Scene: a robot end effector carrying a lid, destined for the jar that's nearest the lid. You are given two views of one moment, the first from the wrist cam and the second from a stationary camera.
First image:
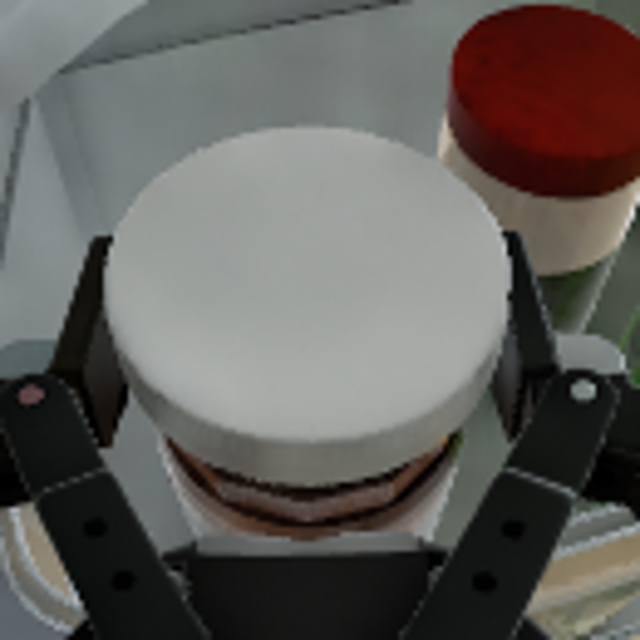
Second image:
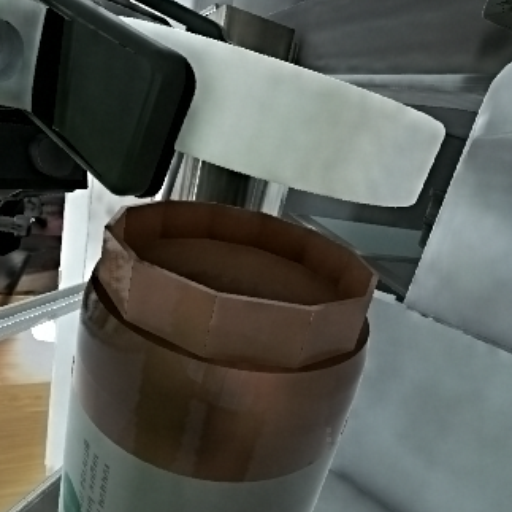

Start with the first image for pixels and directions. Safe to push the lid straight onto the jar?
No. Tilt the lid's upper end 4° towards the camera, pivoting on its lower end. Shift the lid 3 mm away from the camera. Then guide it straight on.
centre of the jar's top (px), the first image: (309, 356)
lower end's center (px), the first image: (308, 312)
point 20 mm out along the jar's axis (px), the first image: (307, 308)
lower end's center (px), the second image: (259, 146)
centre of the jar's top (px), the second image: (247, 239)
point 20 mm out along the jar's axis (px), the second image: (266, 161)
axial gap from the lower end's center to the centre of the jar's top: 23 mm
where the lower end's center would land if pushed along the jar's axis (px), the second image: (239, 236)
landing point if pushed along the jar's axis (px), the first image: (310, 367)
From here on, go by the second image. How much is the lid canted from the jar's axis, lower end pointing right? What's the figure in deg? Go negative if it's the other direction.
-3
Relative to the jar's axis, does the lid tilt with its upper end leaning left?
no
